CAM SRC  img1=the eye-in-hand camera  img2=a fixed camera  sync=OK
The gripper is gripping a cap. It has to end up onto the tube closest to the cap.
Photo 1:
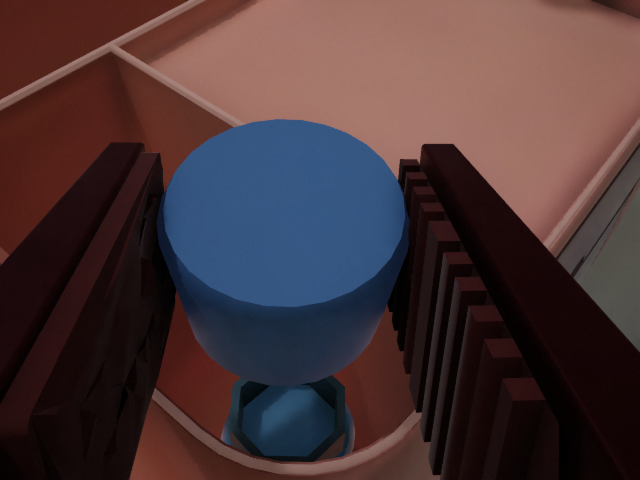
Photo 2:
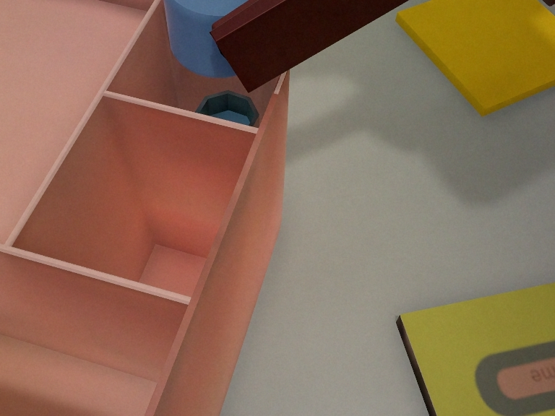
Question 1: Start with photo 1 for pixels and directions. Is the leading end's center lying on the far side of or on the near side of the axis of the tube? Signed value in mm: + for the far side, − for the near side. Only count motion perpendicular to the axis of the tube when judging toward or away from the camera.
1.8
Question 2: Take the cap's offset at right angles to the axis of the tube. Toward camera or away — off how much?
1.8 mm away from the camera.
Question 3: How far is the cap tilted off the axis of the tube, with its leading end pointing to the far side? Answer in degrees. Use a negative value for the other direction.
3.9
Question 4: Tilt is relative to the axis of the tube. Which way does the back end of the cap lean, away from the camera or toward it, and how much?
Toward the camera, 3.9 degrees.
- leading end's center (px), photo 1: (285, 301)
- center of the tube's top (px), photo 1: (288, 407)
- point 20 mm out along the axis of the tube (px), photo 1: (286, 346)
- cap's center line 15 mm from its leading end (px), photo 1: (285, 235)
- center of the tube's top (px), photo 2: (226, 113)
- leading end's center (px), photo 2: (217, 47)
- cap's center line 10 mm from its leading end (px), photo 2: (217, 18)
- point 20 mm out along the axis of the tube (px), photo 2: (224, 68)
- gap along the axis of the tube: 28.8 mm
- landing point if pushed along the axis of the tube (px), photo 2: (221, 115)
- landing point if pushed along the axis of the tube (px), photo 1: (287, 397)
